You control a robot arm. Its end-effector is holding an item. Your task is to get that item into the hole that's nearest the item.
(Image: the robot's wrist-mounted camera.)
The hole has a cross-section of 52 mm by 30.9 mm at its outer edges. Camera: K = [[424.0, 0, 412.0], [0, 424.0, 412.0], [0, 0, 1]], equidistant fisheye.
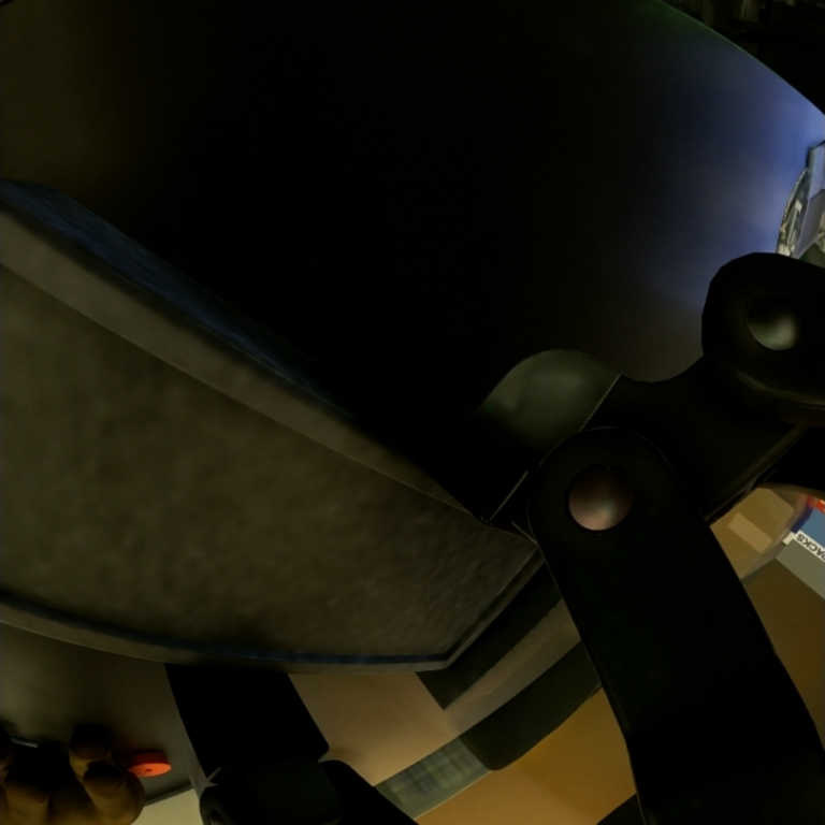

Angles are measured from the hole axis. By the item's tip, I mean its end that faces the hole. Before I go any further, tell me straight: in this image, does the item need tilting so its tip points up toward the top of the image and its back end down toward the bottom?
Yes

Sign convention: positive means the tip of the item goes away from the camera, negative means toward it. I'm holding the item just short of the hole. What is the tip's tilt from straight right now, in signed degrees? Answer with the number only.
-4

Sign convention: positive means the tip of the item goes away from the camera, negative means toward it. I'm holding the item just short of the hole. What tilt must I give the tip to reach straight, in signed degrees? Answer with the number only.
4
